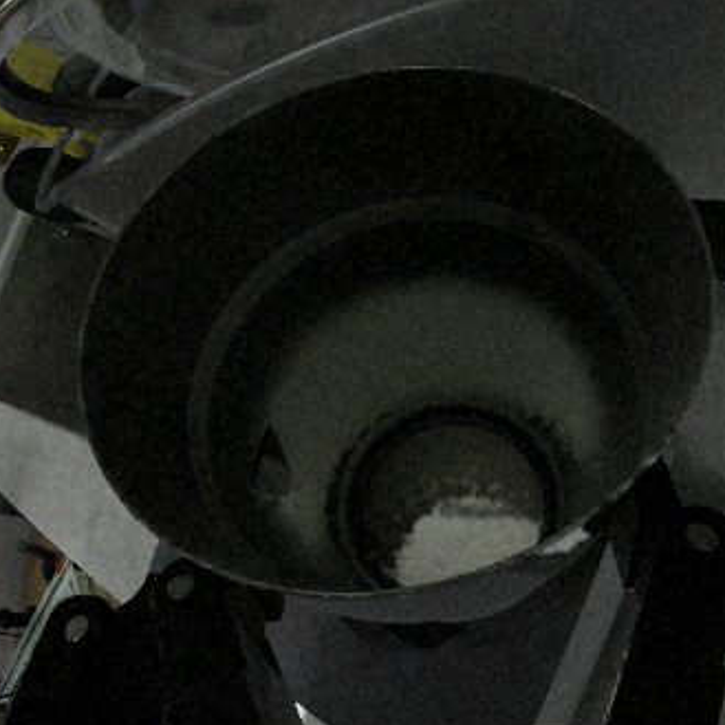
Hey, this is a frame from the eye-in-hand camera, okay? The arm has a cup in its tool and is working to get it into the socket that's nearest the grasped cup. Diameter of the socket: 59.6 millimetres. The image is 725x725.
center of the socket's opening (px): [401, 548]
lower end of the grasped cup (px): [452, 509]
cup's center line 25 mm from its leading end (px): [442, 477]
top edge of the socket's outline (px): [422, 447]
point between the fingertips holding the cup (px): [434, 409]
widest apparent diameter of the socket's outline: 206 px
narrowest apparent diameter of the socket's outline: 171 px
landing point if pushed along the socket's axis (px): [474, 515]
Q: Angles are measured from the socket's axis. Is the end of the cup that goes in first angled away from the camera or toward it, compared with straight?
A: away
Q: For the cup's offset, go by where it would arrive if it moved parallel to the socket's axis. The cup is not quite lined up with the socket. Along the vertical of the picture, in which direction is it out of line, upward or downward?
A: Upward
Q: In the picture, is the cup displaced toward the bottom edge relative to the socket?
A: No
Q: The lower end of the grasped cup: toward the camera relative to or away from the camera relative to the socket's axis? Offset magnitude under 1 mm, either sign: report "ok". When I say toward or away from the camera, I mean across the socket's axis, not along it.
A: toward
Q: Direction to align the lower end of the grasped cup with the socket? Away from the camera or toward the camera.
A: away
